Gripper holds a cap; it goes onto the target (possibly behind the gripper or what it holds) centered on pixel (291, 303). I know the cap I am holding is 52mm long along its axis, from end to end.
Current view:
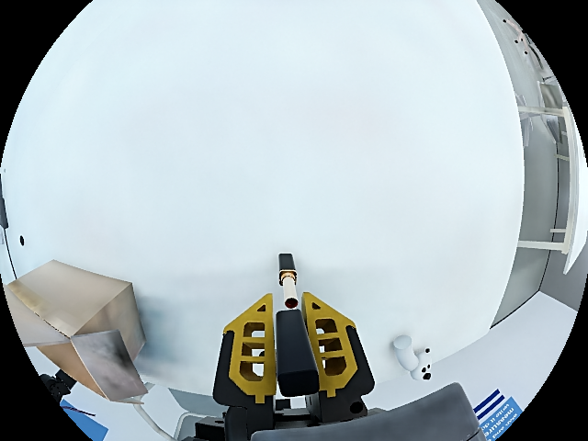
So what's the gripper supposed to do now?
Tilt the cap's tail end 10° to the far side, pivoting on its leading end. Shift the cap 2.5 mm right and 3.2 mm to the far side. Then push it straight on.
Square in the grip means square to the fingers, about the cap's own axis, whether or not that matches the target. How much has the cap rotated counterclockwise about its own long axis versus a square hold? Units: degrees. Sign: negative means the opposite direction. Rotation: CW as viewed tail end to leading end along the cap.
6
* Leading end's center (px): (289, 321)
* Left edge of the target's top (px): (284, 304)
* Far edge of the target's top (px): (292, 308)
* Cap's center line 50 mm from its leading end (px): (298, 381)
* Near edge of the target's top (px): (290, 297)
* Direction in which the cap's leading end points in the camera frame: [-0.08, -0.01, 1.00]
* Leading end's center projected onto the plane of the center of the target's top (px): (287, 299)
